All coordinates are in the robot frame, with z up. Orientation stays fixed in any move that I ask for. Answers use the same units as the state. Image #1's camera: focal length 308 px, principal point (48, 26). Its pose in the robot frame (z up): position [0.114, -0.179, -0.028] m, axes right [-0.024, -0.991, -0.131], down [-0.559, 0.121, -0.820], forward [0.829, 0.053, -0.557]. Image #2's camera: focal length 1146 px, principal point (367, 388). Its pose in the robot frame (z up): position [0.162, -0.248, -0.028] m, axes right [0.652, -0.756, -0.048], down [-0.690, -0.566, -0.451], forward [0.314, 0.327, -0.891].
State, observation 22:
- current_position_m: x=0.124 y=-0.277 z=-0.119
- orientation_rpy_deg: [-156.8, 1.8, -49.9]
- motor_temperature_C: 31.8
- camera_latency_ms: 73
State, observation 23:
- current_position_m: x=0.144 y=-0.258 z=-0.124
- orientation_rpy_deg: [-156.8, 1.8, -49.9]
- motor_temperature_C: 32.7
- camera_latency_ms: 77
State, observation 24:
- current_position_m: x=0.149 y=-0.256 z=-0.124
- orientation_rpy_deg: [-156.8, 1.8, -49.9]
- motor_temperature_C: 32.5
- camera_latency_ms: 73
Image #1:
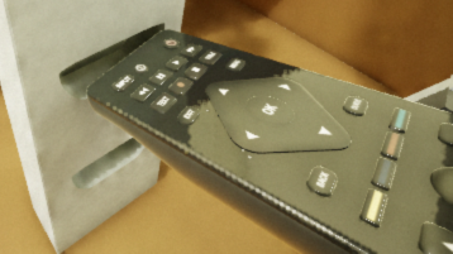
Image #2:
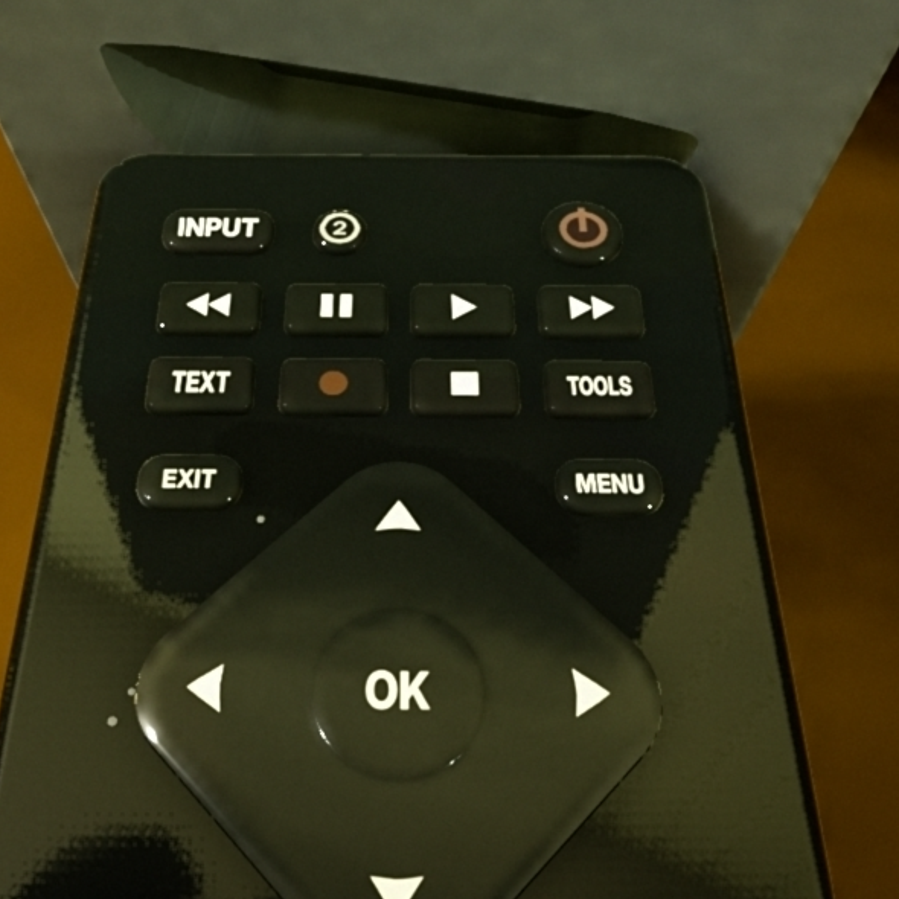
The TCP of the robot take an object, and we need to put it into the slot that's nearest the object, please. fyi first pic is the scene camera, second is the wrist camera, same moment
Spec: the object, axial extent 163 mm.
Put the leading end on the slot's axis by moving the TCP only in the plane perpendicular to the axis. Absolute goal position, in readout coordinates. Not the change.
x=0.148 y=-0.254 z=-0.122
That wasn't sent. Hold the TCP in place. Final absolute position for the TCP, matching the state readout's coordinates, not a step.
x=0.149 y=-0.256 z=-0.124
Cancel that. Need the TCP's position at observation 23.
x=0.144 y=-0.258 z=-0.124
